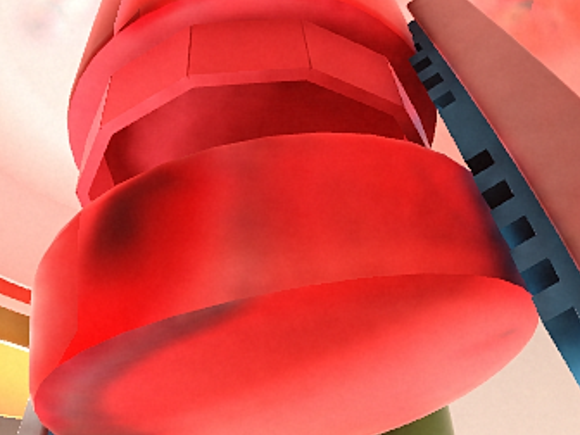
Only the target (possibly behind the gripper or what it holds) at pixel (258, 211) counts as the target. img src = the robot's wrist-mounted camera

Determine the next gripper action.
Swing the grasped cap's rear end 6 deg to the left, pivoting on its leading end. Shift the grasped cap 0.9 mm to the left. Then guide it straight on.
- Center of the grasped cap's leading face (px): (274, 299)
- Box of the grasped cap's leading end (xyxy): [35, 126, 495, 382]
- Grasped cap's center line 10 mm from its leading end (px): (293, 391)
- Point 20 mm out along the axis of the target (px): (271, 379)
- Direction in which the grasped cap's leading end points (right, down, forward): [-0.18, -0.72, 0.67]
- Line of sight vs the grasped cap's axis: 62 deg
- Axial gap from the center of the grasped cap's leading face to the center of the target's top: 11.6 mm
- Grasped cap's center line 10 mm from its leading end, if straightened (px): (282, 392)
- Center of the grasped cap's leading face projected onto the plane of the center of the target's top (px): (267, 209)
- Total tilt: 6 deg
